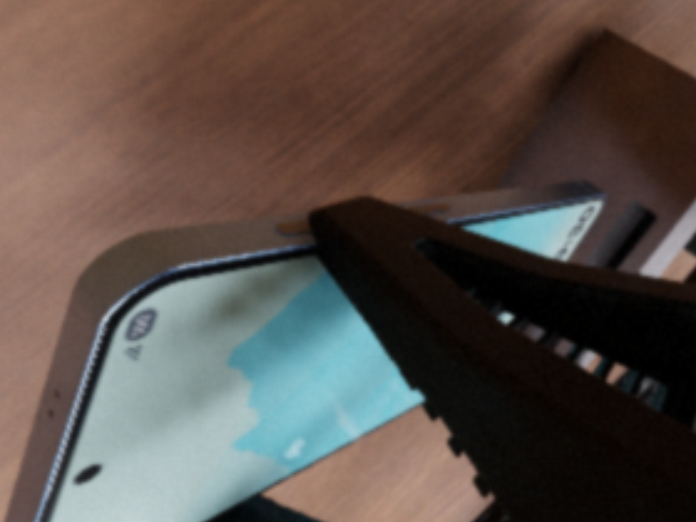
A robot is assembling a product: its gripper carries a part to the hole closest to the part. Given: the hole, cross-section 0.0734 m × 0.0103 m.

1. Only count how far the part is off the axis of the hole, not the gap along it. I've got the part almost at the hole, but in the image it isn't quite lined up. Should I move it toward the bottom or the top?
bottom
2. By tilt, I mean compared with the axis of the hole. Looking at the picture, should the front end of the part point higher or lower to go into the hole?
lower
